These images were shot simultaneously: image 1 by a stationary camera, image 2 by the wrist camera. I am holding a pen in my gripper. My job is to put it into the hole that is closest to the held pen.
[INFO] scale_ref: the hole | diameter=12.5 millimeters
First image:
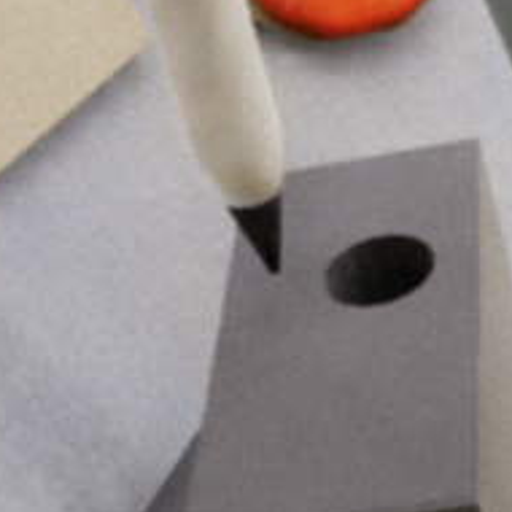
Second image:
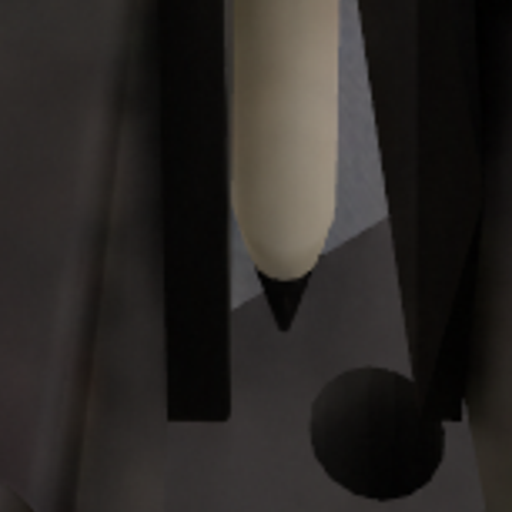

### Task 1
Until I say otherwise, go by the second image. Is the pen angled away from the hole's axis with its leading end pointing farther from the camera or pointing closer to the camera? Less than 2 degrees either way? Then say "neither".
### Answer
farther
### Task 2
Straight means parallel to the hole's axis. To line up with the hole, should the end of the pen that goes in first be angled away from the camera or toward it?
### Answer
toward
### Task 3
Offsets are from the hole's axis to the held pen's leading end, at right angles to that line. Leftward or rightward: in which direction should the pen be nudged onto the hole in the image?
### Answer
Rightward
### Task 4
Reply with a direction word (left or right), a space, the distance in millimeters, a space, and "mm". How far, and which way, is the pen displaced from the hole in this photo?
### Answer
left 8.9 mm
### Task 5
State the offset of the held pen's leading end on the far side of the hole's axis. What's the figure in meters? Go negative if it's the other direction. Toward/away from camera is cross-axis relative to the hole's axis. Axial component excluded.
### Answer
0.0062
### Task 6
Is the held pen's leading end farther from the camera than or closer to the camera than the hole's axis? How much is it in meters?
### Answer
0.0062 m farther
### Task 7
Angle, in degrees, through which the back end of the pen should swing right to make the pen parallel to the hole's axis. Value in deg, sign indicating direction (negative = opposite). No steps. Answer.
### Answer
0
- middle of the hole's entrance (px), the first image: [378, 270]
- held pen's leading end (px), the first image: [276, 275]
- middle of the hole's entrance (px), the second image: [376, 430]
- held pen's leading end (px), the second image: [283, 332]
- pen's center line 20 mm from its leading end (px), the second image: [283, 186]
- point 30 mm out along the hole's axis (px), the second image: [383, 188]
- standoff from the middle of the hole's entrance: 0.0039 m
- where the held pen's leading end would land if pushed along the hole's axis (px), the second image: [283, 360]
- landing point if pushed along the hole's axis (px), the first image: [285, 303]
